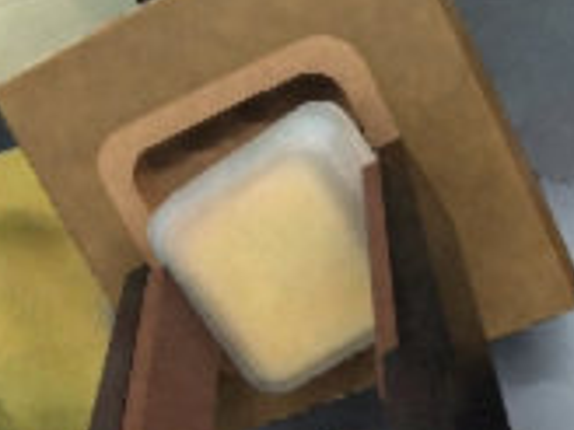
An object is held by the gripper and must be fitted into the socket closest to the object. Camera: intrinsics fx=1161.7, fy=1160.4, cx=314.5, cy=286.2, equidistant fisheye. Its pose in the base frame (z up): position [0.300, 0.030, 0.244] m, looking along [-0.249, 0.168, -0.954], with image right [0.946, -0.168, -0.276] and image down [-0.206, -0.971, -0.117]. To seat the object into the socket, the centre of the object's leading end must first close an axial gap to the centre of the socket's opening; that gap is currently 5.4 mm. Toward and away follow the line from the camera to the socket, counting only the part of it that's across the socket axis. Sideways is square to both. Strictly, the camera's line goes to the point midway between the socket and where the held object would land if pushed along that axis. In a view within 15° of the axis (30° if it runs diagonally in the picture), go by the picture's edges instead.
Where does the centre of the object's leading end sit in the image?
(302, 239)

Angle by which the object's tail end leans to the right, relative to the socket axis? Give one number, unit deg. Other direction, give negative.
-2

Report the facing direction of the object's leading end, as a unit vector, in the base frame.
[-0.01, 0.47, -0.88]

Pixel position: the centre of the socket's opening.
(277, 216)

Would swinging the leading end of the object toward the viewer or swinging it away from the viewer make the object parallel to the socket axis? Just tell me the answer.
Toward

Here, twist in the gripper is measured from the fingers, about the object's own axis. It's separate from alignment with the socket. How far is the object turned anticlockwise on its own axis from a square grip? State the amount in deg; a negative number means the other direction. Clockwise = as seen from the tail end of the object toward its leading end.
6

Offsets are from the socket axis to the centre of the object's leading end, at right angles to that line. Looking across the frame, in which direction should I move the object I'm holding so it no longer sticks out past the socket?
To the left.

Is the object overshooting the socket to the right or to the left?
right

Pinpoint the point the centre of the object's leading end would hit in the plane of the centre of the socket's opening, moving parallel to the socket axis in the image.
(308, 226)

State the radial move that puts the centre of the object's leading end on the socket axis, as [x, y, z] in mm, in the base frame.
[-4.2, 2.3, 1.5]

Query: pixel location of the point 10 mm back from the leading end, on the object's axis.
(290, 261)

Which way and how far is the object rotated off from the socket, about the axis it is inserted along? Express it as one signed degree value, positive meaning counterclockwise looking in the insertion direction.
+9°

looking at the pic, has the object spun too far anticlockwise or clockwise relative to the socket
anticlockwise

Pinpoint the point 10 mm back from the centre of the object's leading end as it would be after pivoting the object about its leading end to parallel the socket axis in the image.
(292, 266)

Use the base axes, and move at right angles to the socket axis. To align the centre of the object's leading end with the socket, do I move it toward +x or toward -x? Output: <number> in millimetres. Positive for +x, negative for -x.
-4.2

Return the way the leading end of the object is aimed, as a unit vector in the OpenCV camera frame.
[0.16, -0.35, 0.92]
